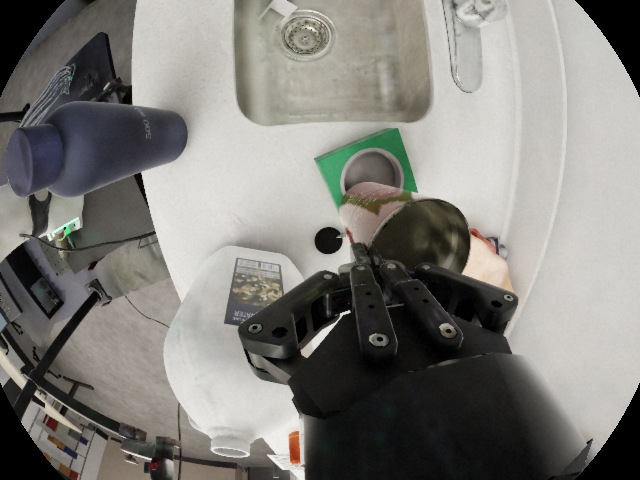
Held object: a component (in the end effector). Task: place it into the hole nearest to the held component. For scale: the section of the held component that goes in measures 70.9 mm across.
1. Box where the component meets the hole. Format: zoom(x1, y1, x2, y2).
zoom(270, 90, 490, 310)
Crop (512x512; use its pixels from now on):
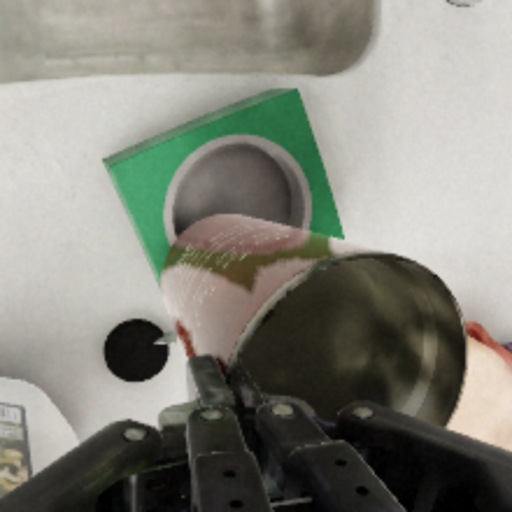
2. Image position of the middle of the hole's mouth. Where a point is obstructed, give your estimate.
(241, 213)
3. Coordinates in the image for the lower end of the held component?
(225, 278)
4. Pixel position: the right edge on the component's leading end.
(285, 277)
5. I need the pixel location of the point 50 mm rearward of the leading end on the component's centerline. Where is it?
(257, 306)
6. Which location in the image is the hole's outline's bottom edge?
(236, 280)
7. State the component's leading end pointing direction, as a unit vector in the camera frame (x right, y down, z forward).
[-0.11, -0.36, 0.93]
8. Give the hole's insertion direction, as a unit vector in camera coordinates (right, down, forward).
[-0.13, -0.41, 0.90]
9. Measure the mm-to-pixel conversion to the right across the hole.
1.8
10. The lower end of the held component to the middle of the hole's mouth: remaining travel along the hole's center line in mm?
Unclear from this far: probably 0 to 18 mm. A closer look would help.
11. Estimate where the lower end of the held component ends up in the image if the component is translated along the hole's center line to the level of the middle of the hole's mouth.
(223, 277)
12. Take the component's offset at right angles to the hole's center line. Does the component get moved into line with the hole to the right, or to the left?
right
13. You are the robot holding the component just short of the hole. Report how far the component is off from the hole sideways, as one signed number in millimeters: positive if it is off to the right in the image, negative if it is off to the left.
-7.7 mm
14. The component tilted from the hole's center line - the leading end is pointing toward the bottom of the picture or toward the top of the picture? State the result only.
Down
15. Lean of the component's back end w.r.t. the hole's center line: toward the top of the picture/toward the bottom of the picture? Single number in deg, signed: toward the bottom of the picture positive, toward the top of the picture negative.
-3.4
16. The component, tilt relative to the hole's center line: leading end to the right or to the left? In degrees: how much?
Right, 1.1 degrees
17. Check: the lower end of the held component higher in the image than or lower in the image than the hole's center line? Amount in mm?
Lower, 34.4 mm
